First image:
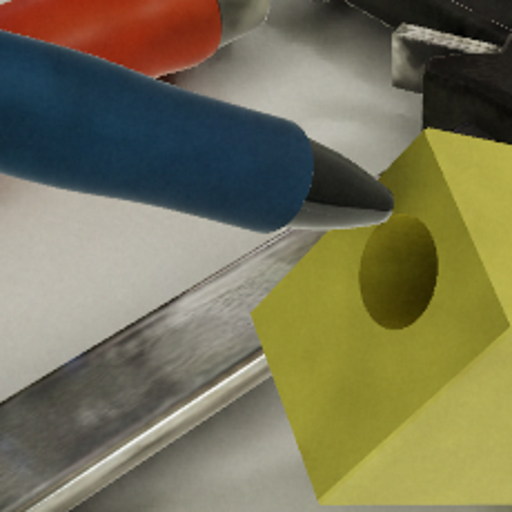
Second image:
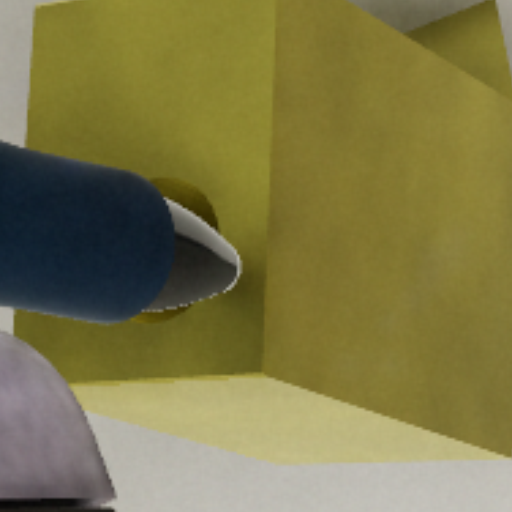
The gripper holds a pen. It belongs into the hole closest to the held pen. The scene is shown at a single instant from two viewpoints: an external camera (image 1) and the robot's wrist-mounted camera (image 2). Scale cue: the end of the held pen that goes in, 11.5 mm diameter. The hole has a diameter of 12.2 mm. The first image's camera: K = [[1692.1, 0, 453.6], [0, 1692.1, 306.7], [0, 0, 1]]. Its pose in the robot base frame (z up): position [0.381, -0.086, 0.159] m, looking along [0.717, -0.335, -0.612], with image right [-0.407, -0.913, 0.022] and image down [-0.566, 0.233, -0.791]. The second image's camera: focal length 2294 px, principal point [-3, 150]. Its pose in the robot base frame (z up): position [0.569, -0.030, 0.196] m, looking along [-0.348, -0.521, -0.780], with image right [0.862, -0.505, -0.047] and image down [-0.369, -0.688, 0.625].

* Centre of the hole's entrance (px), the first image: [397, 271]
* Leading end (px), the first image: [381, 206]
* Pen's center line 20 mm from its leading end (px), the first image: [239, 166]
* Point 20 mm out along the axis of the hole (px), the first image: [243, 252]
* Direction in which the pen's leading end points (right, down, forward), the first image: [0.65, 0.15, 0.74]
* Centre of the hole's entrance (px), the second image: [156, 249]
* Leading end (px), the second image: [220, 267]
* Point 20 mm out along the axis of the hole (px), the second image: [10, 193]
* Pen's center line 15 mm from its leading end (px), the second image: [115, 246]
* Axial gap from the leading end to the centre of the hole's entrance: 0.9 mm
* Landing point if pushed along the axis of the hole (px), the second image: [226, 270]
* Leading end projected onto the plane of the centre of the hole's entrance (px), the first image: [388, 207]
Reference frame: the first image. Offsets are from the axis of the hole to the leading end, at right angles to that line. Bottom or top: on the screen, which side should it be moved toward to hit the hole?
bottom
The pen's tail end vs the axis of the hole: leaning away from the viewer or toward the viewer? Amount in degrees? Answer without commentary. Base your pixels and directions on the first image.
4° toward
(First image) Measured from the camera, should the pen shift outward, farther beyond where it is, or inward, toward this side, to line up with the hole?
Inward
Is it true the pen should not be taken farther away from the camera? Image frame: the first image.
Yes
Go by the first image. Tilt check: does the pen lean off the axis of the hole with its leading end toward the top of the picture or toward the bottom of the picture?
Down
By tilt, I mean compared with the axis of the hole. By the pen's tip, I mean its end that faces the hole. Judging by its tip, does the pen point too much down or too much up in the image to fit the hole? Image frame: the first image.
down
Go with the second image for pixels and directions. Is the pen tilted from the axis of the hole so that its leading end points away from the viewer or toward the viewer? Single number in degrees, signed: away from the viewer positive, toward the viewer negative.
3
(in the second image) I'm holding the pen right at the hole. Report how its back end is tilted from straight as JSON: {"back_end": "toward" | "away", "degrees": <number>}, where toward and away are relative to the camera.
{"back_end": "toward", "degrees": 3}
